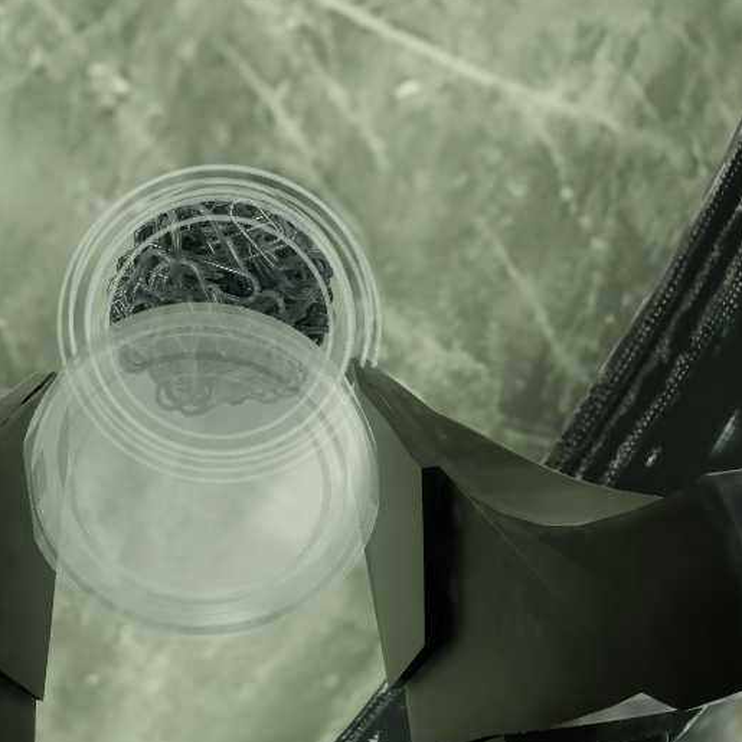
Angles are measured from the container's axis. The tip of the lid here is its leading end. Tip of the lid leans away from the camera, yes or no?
No

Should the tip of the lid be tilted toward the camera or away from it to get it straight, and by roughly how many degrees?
Away from the camera, 3°

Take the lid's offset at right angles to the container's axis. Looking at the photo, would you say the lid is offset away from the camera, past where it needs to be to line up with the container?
Yes
